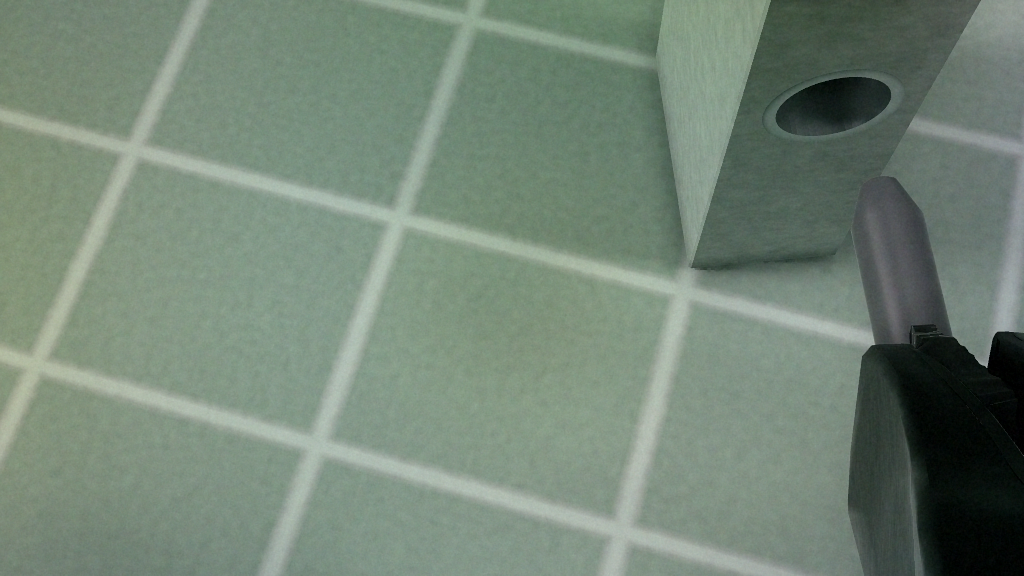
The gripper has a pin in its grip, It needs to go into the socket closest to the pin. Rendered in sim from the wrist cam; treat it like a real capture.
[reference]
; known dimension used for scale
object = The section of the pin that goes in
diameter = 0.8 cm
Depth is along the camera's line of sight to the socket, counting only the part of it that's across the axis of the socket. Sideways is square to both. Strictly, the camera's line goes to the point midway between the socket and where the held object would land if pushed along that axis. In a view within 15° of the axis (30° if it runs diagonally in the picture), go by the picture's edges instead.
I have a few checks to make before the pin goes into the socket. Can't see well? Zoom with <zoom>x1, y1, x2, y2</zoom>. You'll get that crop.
<zoom>544, 0, 1024, 480</zoom>
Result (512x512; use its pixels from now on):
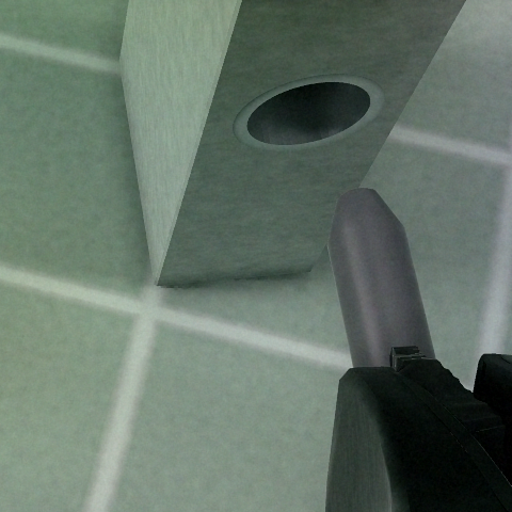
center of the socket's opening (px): (308, 114)
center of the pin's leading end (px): (356, 195)
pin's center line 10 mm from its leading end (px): (375, 281)
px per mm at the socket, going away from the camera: 4.1
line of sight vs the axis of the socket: 62 degrees
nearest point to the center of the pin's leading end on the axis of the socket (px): (329, 214)
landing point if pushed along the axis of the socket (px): (333, 93)

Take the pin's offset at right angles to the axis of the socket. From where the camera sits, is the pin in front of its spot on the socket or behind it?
in front

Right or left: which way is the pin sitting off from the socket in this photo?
right

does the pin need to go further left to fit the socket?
yes

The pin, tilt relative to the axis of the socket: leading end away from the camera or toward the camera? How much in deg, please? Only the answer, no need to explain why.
1 degree toward
